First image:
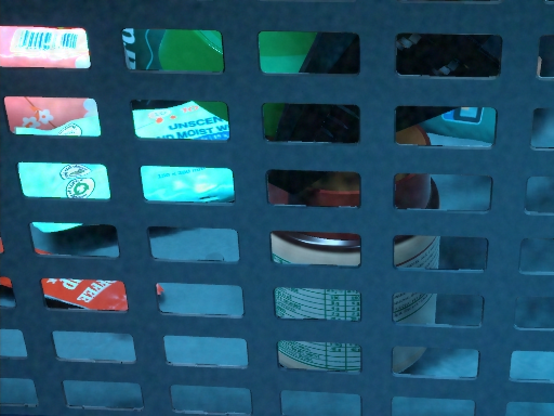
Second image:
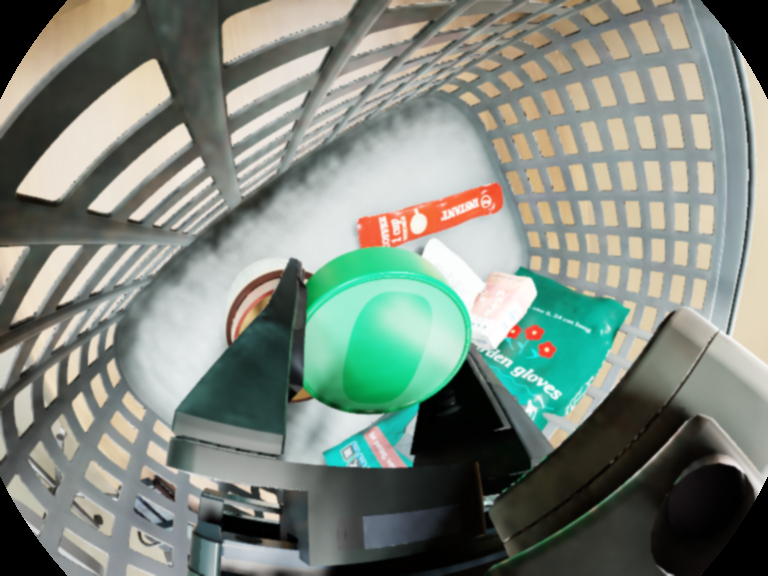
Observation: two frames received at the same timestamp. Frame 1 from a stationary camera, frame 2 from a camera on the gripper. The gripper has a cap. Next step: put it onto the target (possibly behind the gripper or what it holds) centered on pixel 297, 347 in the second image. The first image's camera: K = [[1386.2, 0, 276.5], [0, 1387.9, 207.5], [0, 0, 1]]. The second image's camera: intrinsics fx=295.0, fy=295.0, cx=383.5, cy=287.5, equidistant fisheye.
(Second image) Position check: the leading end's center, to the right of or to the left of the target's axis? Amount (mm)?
right, 28.9 mm
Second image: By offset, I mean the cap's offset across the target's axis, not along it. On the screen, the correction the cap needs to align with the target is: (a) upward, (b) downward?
(b) downward
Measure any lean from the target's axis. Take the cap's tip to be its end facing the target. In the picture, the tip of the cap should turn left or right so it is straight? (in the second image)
left
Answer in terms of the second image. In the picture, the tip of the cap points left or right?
right
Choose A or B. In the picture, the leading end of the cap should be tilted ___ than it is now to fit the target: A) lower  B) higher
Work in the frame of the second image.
A
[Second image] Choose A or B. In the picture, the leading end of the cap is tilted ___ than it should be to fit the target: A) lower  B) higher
B
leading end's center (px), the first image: (252, 81)
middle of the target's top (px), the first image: (345, 146)
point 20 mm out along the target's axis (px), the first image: (344, 95)
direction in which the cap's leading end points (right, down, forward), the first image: [-0.35, 0.78, 0.52]
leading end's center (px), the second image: (375, 324)
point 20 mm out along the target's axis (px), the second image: (308, 366)
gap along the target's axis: 21.9 mm
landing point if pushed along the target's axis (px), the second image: (354, 310)
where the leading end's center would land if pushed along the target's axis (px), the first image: (255, 136)
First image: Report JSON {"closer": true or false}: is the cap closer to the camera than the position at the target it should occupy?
{"closer": false}
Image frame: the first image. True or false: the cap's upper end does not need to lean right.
true
